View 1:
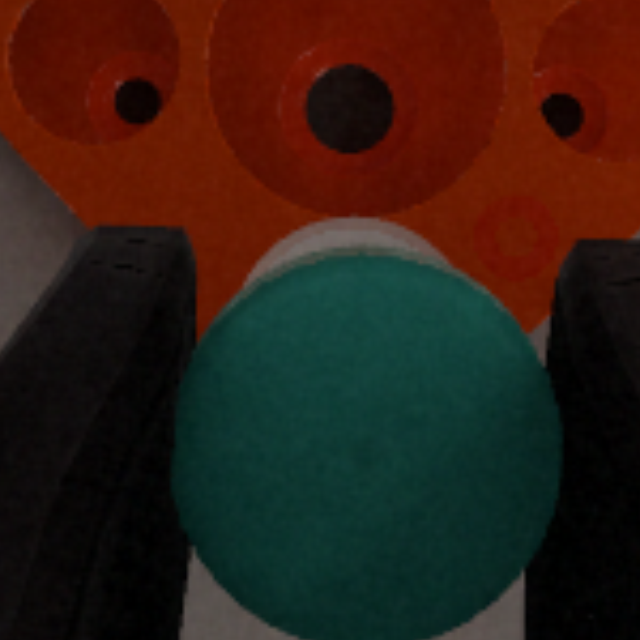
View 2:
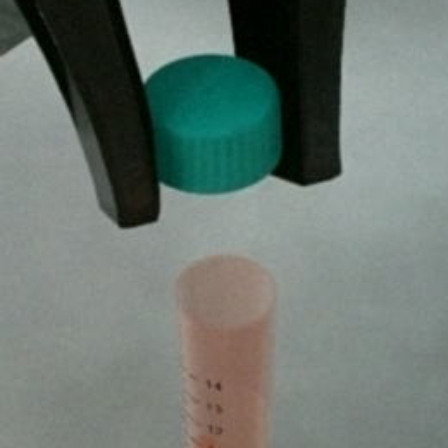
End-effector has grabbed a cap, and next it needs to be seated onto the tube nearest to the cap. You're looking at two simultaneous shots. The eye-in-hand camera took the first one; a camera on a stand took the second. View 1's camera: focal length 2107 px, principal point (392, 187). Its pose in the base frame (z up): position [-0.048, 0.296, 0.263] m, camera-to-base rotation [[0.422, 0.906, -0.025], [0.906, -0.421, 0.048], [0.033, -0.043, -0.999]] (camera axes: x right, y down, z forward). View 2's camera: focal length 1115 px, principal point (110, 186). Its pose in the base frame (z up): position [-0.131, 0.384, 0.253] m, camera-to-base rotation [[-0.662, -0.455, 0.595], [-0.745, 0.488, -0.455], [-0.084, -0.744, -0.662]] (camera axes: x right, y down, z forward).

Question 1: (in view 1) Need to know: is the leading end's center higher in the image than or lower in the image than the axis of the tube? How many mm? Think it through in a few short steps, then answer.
Leading end at (364, 435), tube at (353, 339)
Gap along the axis ≈ 26.8 mm
Pushed straight on, it lands at (356, 406)
Its miss has a component of 67.1 px down in the image
Scale that way ≈ 14.66 px/mm
Offset = 67.1 / 14.66 = 4.6 mm
So: lower, 4.6 mm

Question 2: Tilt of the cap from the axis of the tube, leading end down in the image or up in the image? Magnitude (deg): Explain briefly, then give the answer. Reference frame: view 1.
Leading end at (364, 435)
10 mm back along its center line: (366, 452)
If it were straight, that would be at (368, 450)
The difference has a component of 2.3 px down in the image
At about 19.72 px/mm, that's 2.3 / 19.72 = 0.1 mm
Its rear end leans asin(0.1 / 10) = 1° that way, so its leading end points up in the image
So: up, 1 degree

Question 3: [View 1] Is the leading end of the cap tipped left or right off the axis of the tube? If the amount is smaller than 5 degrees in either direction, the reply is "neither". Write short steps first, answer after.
Leading end at (364, 435)
10 mm back along its center line: (366, 452)
If it were straight, that would be at (368, 450)
The difference has a component of 2.0 px left
At about 19.62 px/mm, that's 2.0 / 19.62 = 0.1 mm
Its rear end leans asin(0.1 / 10) = 1° that way, so its leading end points right
So: neither

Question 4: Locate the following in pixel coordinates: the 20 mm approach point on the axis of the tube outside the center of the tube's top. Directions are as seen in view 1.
(358, 349)

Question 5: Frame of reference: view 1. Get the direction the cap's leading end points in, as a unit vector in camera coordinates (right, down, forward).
[-0.02, 0.03, 1.00]

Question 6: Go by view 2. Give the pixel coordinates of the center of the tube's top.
(225, 291)

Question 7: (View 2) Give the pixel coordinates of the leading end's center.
(210, 148)

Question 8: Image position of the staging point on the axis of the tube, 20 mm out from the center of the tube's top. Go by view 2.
(223, 200)

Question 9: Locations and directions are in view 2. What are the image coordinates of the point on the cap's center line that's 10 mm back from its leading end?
(208, 94)

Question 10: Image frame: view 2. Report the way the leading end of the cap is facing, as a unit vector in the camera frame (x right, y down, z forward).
[0.08, 0.75, 0.65]

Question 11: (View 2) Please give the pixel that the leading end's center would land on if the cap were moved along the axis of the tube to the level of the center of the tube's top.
(214, 272)

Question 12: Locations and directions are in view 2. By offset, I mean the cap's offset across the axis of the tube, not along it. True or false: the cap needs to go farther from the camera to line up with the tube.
False

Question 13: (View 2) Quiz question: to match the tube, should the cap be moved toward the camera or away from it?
Toward it
